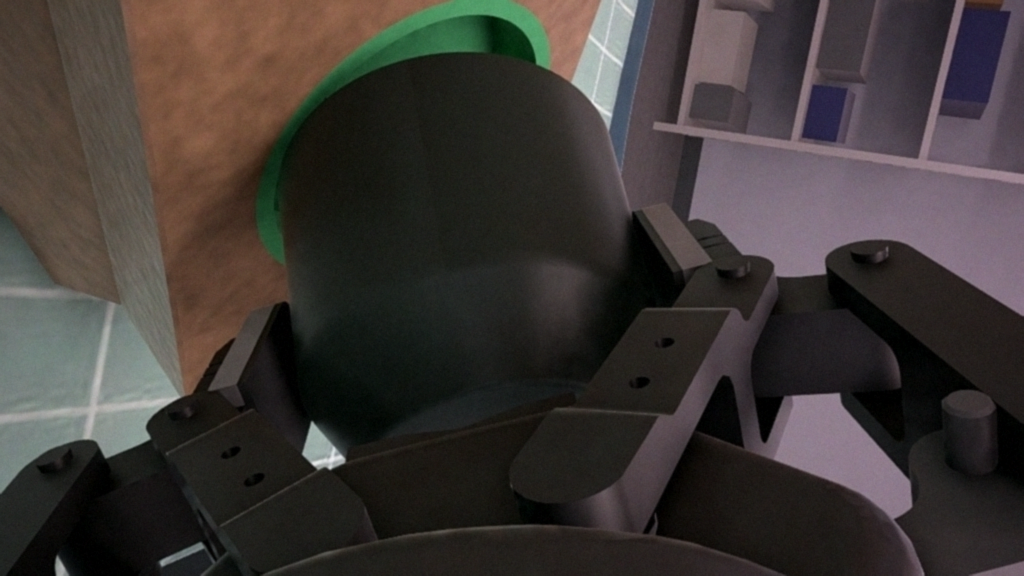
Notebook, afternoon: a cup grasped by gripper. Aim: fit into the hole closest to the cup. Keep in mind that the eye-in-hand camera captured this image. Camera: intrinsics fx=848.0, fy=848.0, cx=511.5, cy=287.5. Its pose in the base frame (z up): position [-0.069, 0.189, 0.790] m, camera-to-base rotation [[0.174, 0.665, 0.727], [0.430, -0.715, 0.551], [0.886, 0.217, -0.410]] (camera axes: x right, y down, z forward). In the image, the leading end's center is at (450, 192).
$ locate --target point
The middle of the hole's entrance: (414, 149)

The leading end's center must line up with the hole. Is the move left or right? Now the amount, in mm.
Right, 0.3 mm
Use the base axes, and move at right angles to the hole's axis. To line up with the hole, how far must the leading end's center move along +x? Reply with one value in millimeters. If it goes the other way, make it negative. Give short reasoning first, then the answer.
Move right ≈ 0.3 mm, along [-0.33, 0.78, 0.53]
Move to the far side ≈ 9.3 mm, along [0.89, 0.45, -0.12]
x: 0.3 × -0.33 + 9.3 × 0.89 = 8.2 mm
Answer: +8.2
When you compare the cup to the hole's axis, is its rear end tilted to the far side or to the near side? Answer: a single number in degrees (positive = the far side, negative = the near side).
-22
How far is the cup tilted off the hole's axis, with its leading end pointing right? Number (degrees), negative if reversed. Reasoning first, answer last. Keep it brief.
Leading end at (450, 192)
50 mm back along its center line: (484, 374)
If it were straight, that would be at (592, 352)
The difference has a component of 91.3 px left
At about 4.97 px/mm, that's 91.3 / 4.97 = 18.4 mm
Its rear end leans asin(18.4 / 50) = 22° that way, so its leading end points right
Answer: +22
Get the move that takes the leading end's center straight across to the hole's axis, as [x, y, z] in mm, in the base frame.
[8.1, 4.4, -1.0]
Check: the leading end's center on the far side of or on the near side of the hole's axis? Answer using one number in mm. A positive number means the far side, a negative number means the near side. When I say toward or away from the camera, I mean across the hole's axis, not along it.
-9.3
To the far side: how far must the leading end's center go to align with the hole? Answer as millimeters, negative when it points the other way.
+9.3
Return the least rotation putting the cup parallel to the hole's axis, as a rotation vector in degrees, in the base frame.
[-26, 6, 13]
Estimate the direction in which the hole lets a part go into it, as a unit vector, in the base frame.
[-0.33, 0.43, -0.84]
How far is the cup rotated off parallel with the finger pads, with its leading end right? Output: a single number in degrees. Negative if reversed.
0
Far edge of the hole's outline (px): (461, 202)
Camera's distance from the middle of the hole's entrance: 21.4 cm
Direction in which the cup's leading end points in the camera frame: [-0.18, -0.77, 0.61]
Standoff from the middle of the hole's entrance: 20.2 mm
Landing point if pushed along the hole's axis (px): (400, 135)
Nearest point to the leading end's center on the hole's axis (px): (463, 205)
